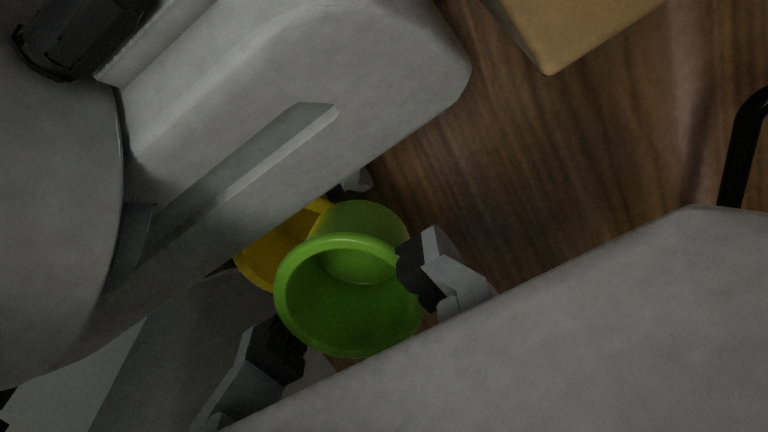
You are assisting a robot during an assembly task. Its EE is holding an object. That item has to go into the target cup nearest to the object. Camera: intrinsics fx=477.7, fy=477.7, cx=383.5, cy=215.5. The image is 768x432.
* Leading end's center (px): (360, 243)
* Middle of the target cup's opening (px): (296, 252)
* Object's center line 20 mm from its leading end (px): (354, 272)
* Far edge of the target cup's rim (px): (292, 291)
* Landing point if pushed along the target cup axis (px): (360, 237)
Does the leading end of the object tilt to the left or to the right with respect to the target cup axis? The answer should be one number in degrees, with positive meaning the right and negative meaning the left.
5.3
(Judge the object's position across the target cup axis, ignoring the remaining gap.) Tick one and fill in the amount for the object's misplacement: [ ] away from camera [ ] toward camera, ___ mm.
Toward camera, 12 mm
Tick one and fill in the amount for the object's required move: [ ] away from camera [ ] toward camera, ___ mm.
Away from camera, 12 mm
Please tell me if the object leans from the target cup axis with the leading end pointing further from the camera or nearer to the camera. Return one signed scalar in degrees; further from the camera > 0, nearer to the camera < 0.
6.4
